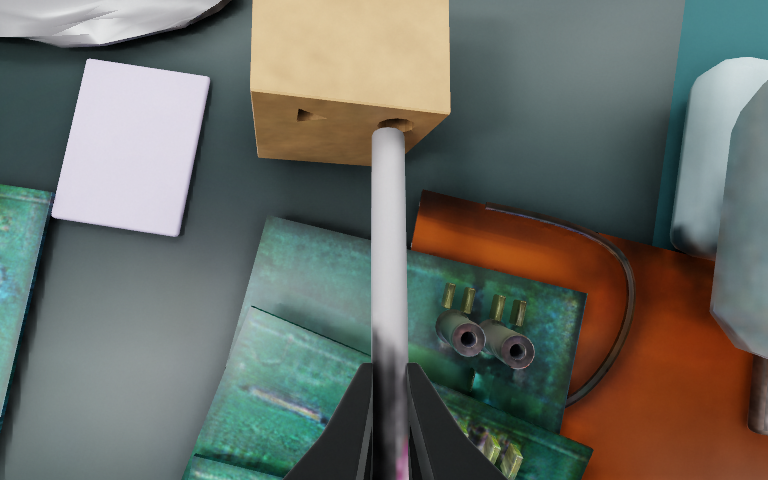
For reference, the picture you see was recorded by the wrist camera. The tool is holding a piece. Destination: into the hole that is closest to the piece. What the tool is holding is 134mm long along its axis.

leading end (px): (388, 134)
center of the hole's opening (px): (396, 125)
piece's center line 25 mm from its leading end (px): (388, 212)
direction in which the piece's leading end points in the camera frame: [0.00, -0.97, 0.23]
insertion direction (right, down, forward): [0.00, -1.00, 0.09]
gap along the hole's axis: 2 mm
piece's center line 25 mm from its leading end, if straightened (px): (388, 215)
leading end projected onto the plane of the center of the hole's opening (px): (388, 128)
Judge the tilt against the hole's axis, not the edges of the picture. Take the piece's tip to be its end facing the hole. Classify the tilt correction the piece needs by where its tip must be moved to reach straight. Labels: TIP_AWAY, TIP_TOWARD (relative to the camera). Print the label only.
TIP_TOWARD
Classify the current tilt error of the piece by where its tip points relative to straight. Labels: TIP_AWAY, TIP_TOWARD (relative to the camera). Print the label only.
TIP_AWAY
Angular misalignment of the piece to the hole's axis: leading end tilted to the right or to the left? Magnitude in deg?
0°
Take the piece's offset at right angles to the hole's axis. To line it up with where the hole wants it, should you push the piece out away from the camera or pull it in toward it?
Pull in
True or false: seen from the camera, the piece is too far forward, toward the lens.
False
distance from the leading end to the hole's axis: 3 mm
